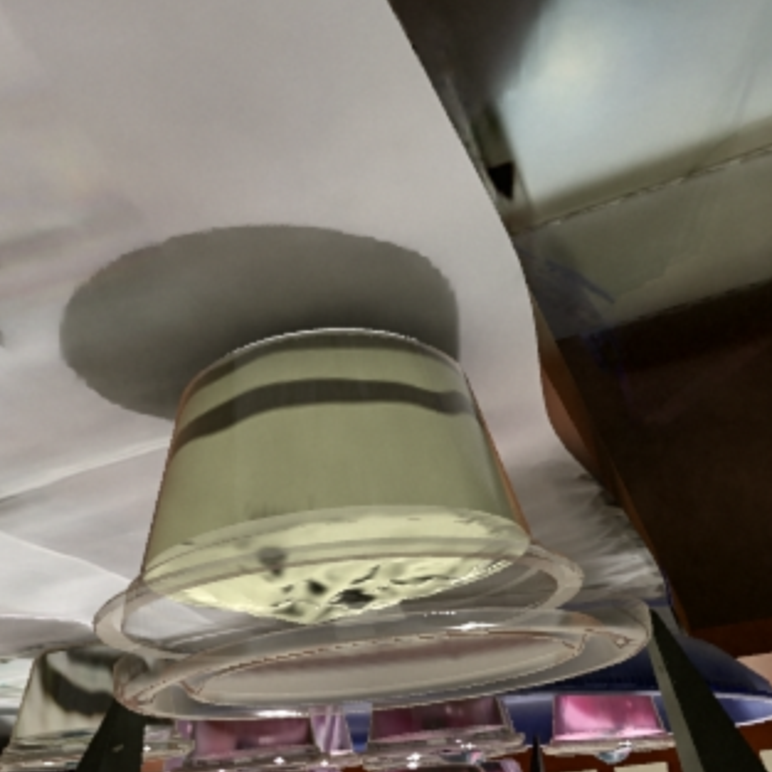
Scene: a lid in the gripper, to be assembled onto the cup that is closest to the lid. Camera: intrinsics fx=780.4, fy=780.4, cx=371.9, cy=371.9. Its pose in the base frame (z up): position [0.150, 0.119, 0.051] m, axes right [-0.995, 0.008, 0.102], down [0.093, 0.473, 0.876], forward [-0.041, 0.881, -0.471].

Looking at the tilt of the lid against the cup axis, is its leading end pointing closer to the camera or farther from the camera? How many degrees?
farther, 1 degree

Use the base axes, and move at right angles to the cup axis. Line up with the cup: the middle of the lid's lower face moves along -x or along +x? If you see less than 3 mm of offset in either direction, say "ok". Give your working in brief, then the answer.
Move right ≈ -5.9 mm, along [-1.00, 0.00, 0.00]
Move farther from the camera ≈ 5.8 mm, along [0.00, 1.00, 0.00]
x: -5.9 × -1.0 + 5.8 × 0.0 = 5.9 mm
=> +x

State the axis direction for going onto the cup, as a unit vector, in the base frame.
[0.00, 0.00, -1.00]

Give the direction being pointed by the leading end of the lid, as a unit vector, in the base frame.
[0.00, 0.01, -1.00]
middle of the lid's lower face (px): (384, 653)
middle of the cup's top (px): (344, 619)
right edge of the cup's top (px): (580, 594)
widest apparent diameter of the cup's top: 498 px
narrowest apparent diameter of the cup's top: 99 px
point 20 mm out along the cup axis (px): (355, 751)
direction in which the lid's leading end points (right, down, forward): [-0.10, -0.87, 0.48]
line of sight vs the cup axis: 79 degrees
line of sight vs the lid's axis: 81 degrees
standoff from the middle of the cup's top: 6.9 mm
